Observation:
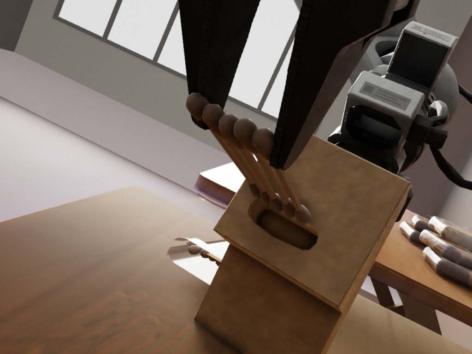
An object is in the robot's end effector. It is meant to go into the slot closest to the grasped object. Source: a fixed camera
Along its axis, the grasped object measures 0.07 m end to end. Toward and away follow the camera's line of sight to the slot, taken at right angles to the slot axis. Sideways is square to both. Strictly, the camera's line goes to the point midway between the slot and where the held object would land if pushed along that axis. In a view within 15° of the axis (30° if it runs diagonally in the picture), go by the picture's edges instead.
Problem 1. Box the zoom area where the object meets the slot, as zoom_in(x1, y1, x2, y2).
zoom_in(180, 80, 370, 270)
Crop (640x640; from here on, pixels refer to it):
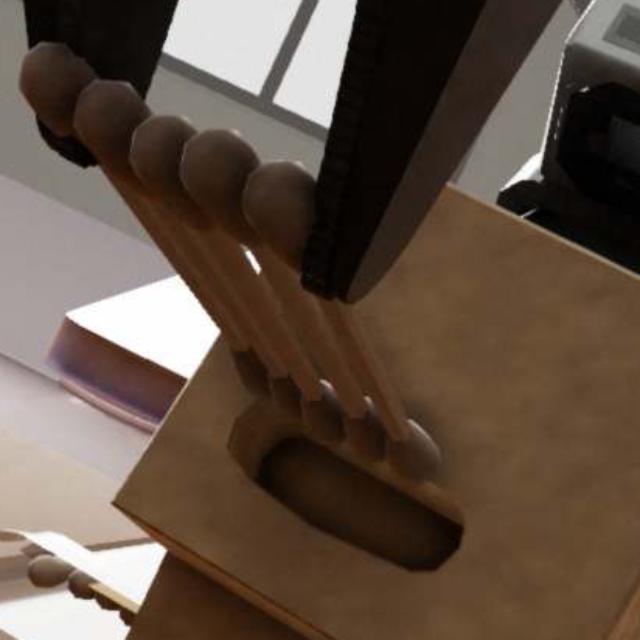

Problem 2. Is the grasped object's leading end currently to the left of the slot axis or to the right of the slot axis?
Right

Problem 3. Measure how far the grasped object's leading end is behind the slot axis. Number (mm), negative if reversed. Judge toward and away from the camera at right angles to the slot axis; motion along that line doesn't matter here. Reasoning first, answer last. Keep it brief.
Leading end at (344, 429), slot at (340, 487)
Gap along the axis ≈ 1.0 mm
Pushed straight in, it lands at (345, 432)
Its miss has a component of 44.8 px away from the viewer
Scale that way ≈ 10.12 px/mm
Offset = 44.8 / 10.12 = 4.4 mm
=> 4.4

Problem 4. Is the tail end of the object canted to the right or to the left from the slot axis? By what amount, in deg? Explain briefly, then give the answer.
Leading end at (344, 429)
50 mm back along its center line: (227, 244)
If it were straight, that would be at (239, 237)
The difference has a component of 13.5 px to the left
At about 14.62 px/mm, that's 13.5 / 14.62 = 0.9 mm
Its tail end leans asin(0.9 / 50) = 1° that way, so its leading end points to the right
=> 1 degree left

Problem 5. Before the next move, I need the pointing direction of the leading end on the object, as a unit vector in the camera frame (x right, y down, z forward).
[0.24, 0.31, 0.92]

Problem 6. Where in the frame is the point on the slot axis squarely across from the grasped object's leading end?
(339, 484)
